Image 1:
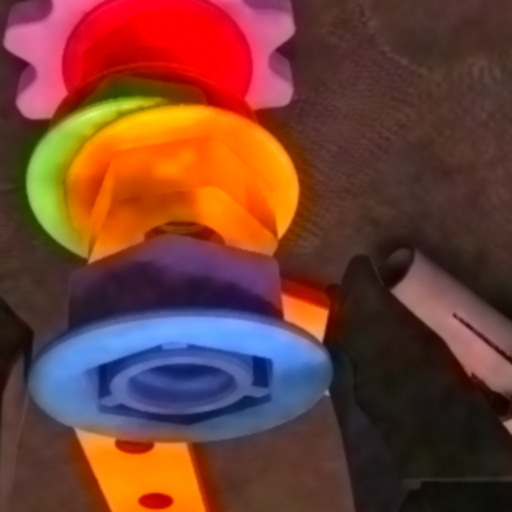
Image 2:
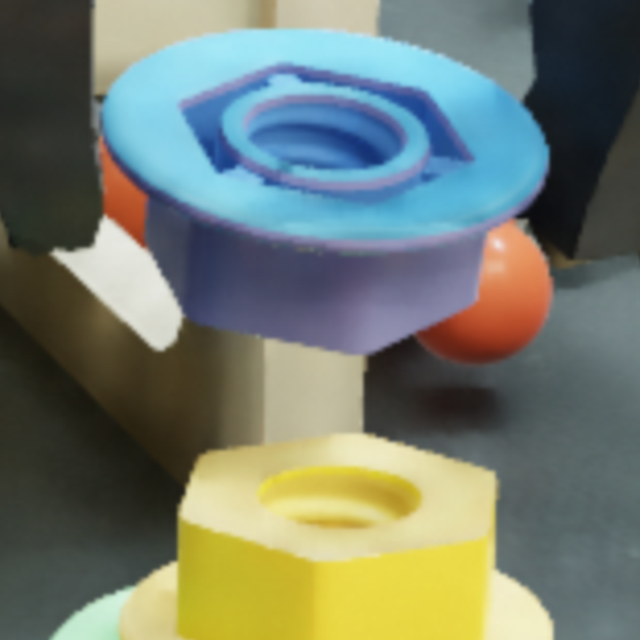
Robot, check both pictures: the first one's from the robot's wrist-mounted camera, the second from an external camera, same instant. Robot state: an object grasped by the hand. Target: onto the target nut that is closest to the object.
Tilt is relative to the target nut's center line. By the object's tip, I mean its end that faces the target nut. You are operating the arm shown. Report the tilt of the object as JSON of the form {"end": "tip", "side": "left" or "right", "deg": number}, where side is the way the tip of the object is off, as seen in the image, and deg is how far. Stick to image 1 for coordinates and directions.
{"end": "tip", "side": "left", "deg": 1.7}
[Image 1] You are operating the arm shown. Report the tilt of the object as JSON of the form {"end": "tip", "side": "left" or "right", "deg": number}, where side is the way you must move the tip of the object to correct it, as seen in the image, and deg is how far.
{"end": "tip", "side": "right", "deg": 1.7}
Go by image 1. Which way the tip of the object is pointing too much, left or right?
It points too much to the left.
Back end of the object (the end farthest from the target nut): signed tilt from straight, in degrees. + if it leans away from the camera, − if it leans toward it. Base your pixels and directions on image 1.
11.2°
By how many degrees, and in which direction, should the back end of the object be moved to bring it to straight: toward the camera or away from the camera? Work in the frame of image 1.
11.2°, toward the camera
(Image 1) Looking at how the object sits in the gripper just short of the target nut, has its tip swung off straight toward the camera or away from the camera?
Its tip has swung 11.2° toward the camera.
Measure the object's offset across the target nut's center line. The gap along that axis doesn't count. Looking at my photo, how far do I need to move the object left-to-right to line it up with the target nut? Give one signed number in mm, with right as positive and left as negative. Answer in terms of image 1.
+1 mm
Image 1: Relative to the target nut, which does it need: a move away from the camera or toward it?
away
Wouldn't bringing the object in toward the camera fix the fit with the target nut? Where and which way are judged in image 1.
No
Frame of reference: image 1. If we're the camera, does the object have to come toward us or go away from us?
away from us
